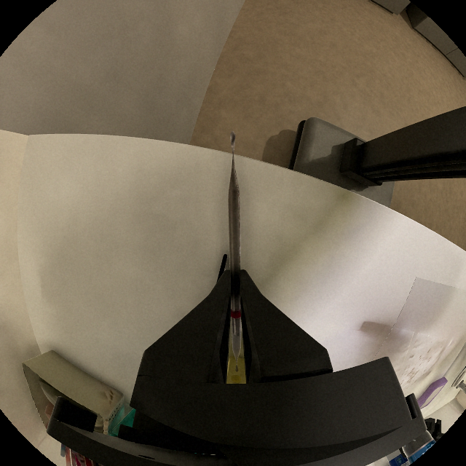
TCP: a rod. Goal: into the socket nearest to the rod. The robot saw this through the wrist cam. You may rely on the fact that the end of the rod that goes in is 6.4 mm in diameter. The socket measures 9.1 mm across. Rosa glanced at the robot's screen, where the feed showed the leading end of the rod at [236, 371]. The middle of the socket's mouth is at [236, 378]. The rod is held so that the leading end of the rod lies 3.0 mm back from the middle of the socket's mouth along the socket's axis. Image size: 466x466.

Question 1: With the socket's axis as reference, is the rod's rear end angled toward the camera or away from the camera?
toward

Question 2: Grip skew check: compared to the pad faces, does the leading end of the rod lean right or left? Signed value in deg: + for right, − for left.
+0.2

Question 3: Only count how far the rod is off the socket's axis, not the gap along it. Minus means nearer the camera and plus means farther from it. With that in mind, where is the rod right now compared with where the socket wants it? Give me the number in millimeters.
+5.8 mm

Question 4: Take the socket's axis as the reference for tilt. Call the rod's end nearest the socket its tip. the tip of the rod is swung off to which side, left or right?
right

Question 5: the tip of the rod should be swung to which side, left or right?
left

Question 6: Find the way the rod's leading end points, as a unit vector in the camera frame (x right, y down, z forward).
[0.02, 0.96, 0.29]

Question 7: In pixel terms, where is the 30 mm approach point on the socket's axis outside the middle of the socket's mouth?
[246, 356]

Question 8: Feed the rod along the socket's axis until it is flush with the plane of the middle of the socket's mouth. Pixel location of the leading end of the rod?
[236, 373]

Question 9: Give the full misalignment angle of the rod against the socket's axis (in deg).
16.6°
